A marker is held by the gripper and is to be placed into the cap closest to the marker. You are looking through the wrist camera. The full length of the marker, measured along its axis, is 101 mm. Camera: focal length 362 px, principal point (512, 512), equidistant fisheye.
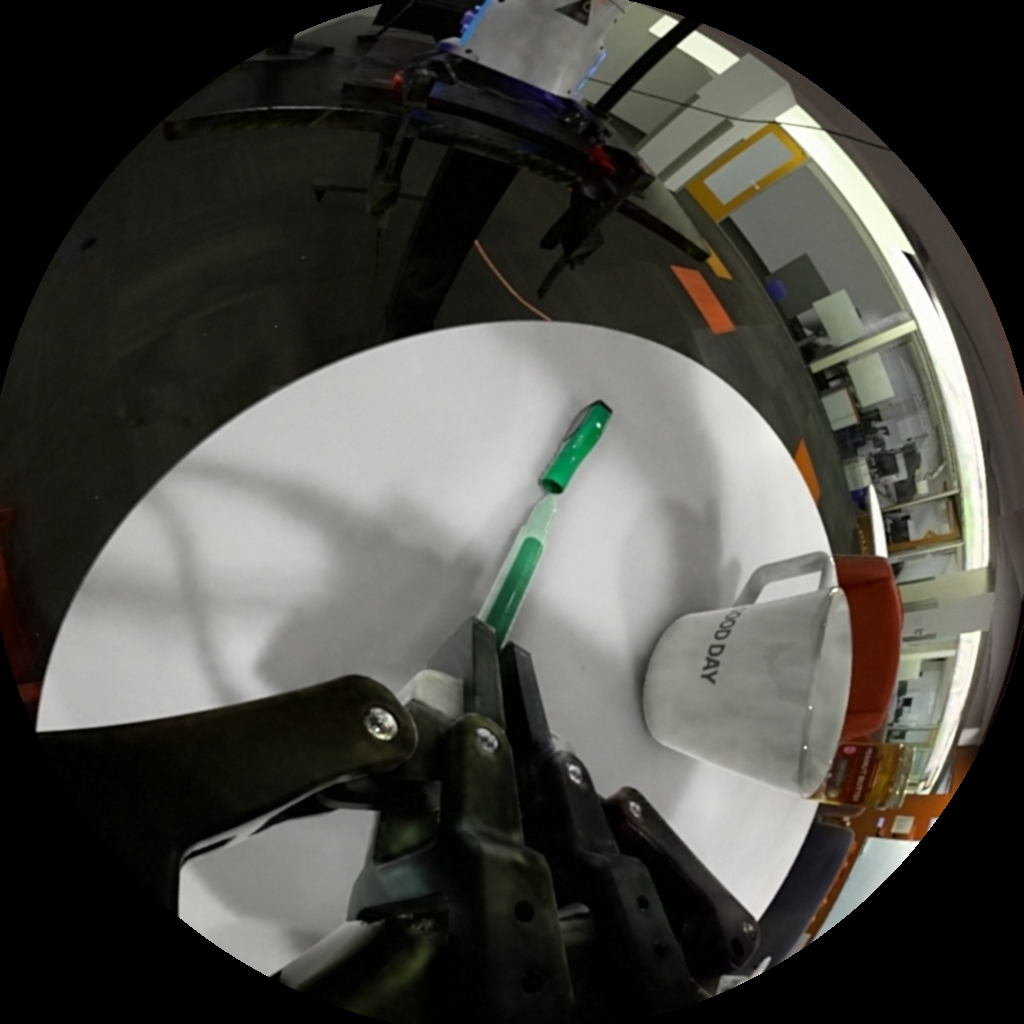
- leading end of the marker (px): (555, 487)
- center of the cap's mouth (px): (552, 486)
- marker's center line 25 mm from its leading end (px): (534, 534)
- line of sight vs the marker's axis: 46 deg
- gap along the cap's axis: 1 mm
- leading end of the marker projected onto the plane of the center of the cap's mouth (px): (556, 485)
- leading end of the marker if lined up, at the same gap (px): (551, 488)

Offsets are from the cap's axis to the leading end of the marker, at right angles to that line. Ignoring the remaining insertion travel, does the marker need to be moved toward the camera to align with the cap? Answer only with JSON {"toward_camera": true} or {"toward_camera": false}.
{"toward_camera": false}

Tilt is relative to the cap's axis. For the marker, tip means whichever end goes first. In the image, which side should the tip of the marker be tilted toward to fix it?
Right

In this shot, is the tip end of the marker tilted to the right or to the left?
It's tilted to the left.

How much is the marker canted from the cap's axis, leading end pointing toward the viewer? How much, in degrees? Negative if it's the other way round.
-14

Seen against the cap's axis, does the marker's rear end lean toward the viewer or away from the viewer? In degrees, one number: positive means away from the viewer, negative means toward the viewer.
-14
